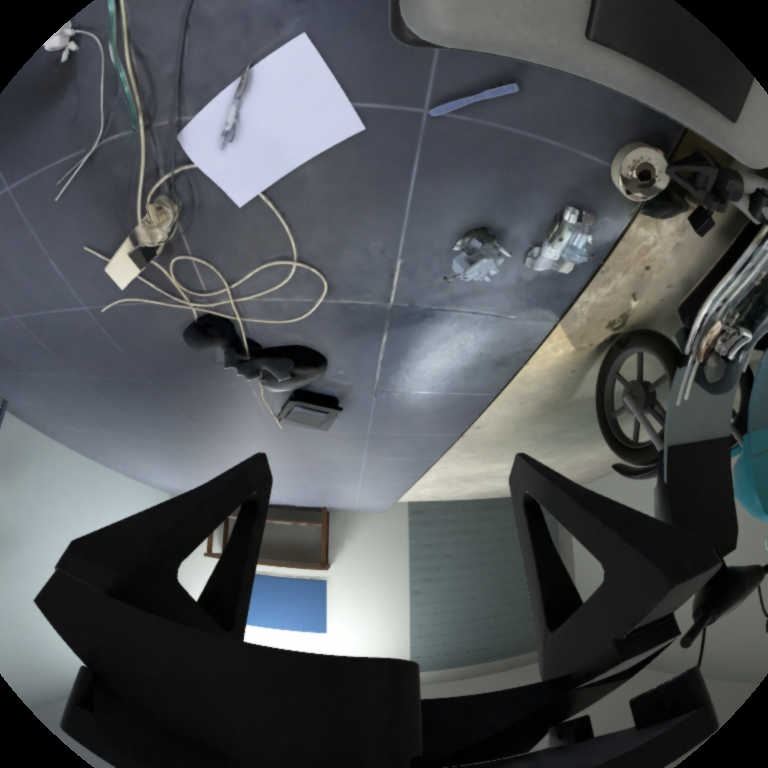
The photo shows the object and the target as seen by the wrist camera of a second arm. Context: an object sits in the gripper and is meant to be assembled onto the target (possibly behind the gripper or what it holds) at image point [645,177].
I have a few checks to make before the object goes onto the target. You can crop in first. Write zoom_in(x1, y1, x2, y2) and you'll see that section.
zoom_in(560, 80, 700, 220)
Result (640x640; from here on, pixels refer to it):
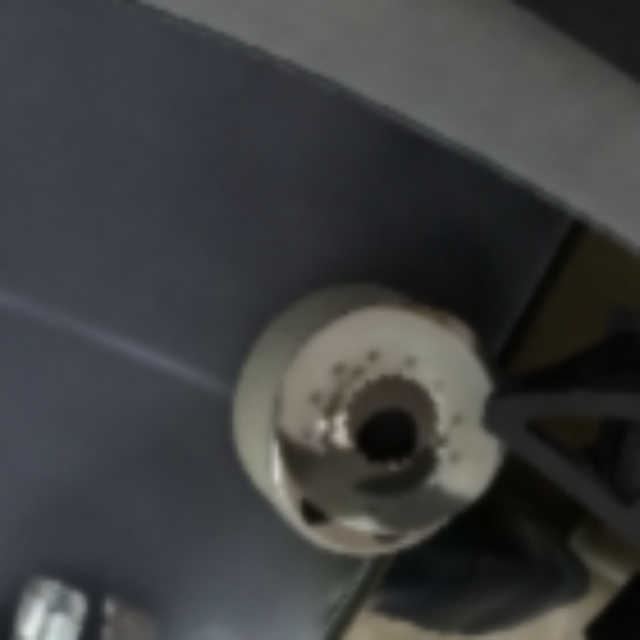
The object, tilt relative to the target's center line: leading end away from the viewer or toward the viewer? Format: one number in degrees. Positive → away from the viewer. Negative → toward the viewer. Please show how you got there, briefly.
Leading end at (393, 419)
10 mm back along its center line: (404, 434)
If it were straight, that would be at (409, 434)
The difference has a component of 3.4 px toward the viewer
At about 2.2 px/mm, that's 3.4 / 2.2 = 1.5 mm
Its back end leans asin(1.5 / 10) = 9° that way, so its leading end points away from the viewer
So: 9
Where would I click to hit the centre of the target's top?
(388, 444)
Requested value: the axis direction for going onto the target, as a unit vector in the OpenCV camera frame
[-0.01, -0.88, 0.47]
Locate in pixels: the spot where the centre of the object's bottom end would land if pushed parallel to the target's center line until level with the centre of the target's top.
(353, 382)
